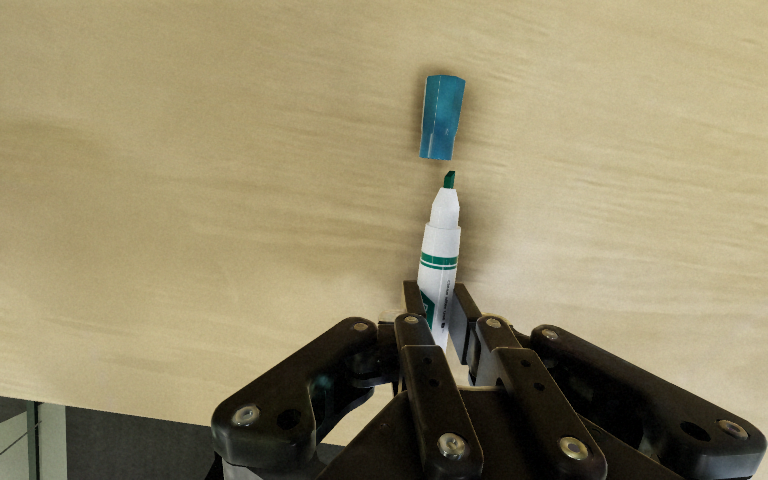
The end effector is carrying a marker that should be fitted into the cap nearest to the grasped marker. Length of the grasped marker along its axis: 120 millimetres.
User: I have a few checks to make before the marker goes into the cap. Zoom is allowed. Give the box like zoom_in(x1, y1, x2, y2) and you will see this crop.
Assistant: zoom_in(390, 130, 500, 240)
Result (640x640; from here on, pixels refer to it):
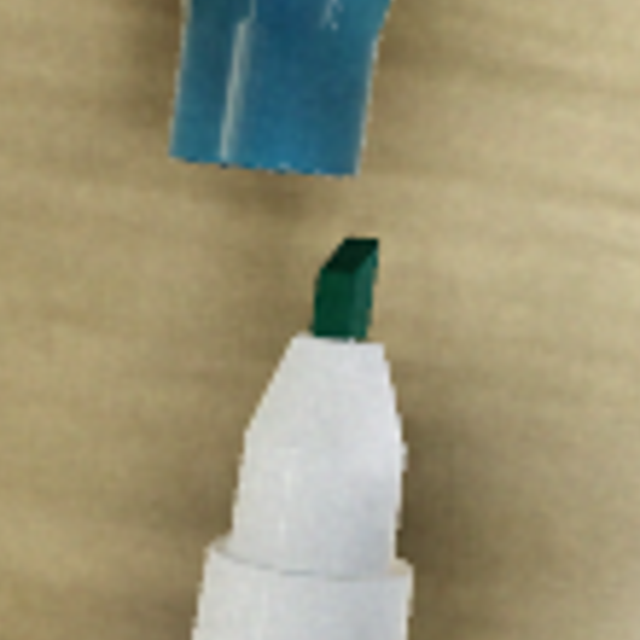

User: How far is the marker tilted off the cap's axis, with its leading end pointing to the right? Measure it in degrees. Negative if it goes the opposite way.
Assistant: -1

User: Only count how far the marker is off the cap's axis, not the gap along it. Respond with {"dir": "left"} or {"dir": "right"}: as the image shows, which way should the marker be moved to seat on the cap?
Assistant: {"dir": "left"}

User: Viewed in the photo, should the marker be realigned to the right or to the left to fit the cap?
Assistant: Left
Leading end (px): (356, 237)
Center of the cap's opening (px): (262, 169)
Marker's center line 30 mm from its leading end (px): (305, 623)
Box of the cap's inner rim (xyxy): [177, 160, 347, 177]
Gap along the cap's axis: 4.3 mm
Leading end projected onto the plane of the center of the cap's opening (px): (364, 179)
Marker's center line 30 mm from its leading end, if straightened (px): (302, 624)
